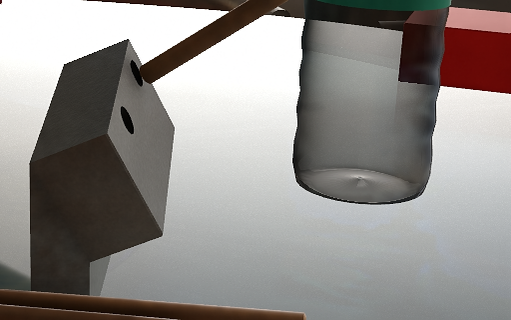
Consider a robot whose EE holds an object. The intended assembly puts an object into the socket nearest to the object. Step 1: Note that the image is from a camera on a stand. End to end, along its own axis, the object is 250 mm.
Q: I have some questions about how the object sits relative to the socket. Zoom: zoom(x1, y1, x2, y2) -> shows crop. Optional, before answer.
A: zoom(90, 20, 210, 140)
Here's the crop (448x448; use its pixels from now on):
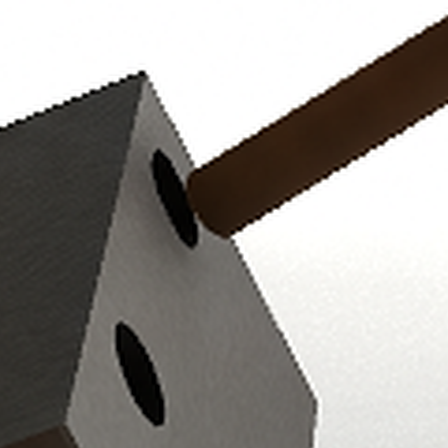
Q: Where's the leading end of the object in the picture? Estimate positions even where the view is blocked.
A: (204, 207)
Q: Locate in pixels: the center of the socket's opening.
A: (175, 199)
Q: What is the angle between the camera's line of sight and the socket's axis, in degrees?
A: 75°
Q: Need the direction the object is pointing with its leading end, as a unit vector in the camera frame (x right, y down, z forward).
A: [-0.81, 0.43, 0.40]
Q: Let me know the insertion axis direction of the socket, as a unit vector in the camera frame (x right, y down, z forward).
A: [-0.92, 0.34, 0.18]
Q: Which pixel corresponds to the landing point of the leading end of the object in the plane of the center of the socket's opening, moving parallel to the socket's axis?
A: (180, 217)
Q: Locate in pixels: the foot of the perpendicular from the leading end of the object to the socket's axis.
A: (199, 189)
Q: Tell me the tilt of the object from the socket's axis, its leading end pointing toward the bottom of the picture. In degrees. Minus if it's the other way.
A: 9
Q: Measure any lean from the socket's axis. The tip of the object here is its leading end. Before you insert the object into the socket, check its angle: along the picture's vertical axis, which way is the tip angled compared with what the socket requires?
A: Down
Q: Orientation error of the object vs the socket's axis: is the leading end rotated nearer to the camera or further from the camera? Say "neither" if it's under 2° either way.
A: further
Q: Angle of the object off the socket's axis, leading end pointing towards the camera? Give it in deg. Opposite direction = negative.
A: -12
